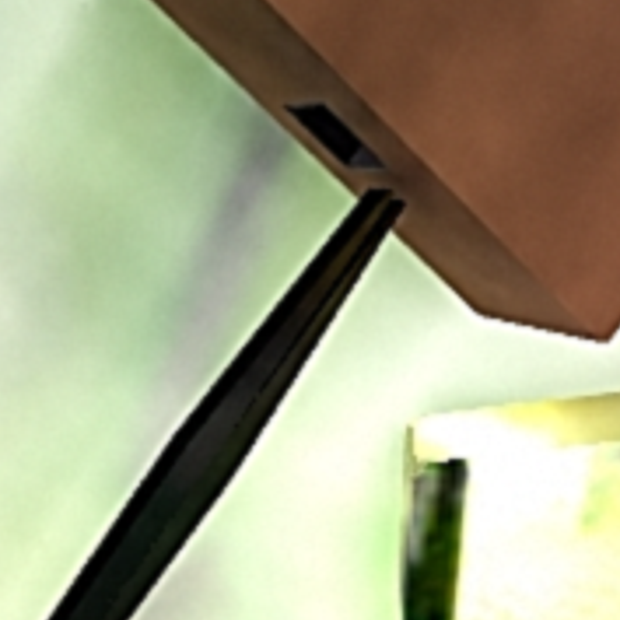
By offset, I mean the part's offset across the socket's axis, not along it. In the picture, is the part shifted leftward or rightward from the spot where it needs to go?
It's shifted rightward.

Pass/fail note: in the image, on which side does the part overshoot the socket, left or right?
Right
